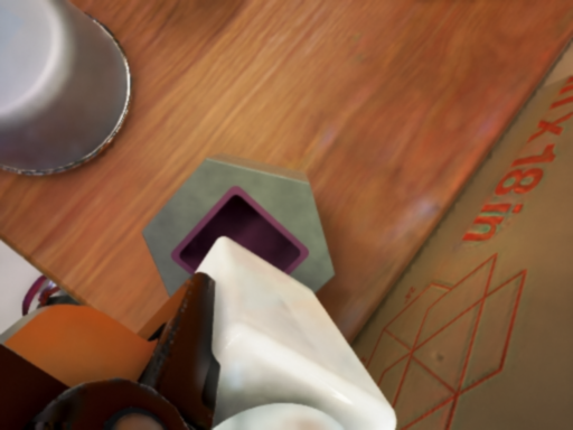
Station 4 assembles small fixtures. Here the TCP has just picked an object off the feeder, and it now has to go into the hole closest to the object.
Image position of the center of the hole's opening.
(239, 254)

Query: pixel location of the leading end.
(238, 311)

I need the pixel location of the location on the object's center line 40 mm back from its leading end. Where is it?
(251, 391)

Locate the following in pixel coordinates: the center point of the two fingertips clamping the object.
(242, 367)

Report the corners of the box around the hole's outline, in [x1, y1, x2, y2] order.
[176, 192, 303, 310]

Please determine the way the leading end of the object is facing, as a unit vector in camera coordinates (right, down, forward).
[-0.21, -0.06, 0.98]

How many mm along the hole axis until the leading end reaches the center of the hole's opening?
39 mm

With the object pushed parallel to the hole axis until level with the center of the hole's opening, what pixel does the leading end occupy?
(251, 261)

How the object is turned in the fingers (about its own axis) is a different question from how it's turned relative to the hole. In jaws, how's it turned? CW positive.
-10°

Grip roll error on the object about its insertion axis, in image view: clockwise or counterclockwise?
counterclockwise

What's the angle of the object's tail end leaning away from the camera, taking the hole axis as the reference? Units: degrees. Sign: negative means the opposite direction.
-14

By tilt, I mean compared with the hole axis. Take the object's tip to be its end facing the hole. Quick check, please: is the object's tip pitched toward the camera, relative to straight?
No

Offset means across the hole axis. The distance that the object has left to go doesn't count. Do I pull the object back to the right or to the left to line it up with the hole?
left

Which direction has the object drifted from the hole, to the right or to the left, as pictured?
It has drifted to the right.

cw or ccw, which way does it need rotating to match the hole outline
cw

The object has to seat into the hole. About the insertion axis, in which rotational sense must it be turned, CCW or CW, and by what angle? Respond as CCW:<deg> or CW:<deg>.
CW:8

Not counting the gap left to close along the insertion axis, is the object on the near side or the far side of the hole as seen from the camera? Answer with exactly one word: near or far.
far

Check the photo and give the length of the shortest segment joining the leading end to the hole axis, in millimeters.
6 mm
